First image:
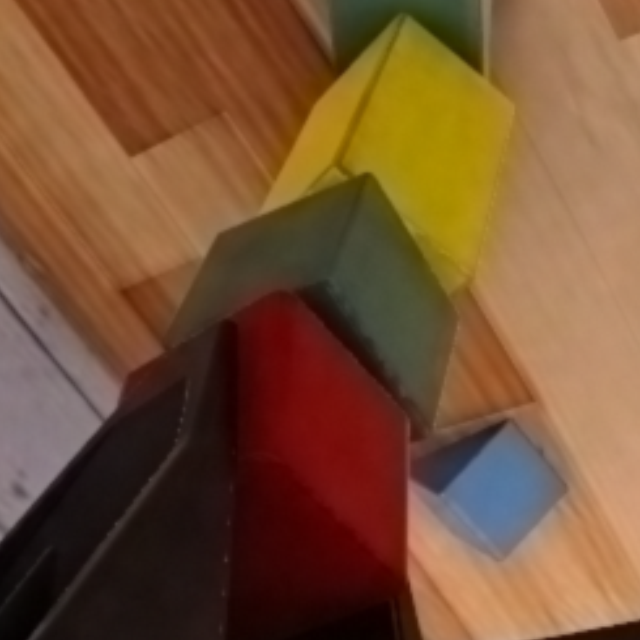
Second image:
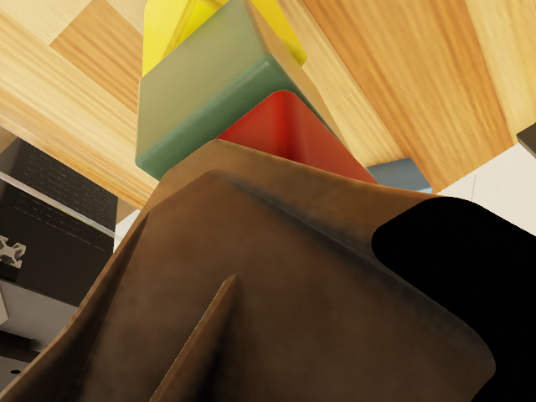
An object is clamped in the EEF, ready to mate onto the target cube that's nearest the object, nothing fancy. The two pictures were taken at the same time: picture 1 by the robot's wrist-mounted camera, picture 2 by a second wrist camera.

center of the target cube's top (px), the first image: [294, 391]
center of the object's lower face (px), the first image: [266, 399]
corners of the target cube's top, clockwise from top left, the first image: [154, 344], [329, 277], [435, 440], [265, 488]
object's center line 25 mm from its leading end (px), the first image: [248, 540]
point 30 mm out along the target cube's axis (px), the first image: [234, 548]
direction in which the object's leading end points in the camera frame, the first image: [0.10, -0.72, 0.69]
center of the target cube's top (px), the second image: [252, 165]
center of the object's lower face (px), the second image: [274, 190]
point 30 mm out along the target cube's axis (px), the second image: [291, 315]
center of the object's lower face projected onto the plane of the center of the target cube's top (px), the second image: [268, 172]
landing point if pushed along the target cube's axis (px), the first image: [275, 376]
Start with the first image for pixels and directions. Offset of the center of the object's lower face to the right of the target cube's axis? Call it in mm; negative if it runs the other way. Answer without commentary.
-3.2
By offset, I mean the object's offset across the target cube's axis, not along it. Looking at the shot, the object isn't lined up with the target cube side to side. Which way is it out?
Left
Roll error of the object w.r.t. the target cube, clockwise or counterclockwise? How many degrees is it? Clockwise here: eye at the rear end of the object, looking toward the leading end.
counterclockwise, 5°
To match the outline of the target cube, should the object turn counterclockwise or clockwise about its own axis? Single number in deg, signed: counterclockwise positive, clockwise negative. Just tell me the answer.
-5
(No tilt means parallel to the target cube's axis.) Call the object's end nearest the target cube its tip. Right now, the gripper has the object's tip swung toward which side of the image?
Left
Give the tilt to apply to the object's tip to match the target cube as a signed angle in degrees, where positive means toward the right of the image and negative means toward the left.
+10°
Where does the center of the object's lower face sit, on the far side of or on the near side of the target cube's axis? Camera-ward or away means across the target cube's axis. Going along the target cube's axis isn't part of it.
near side
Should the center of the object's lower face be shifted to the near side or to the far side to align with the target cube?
far side
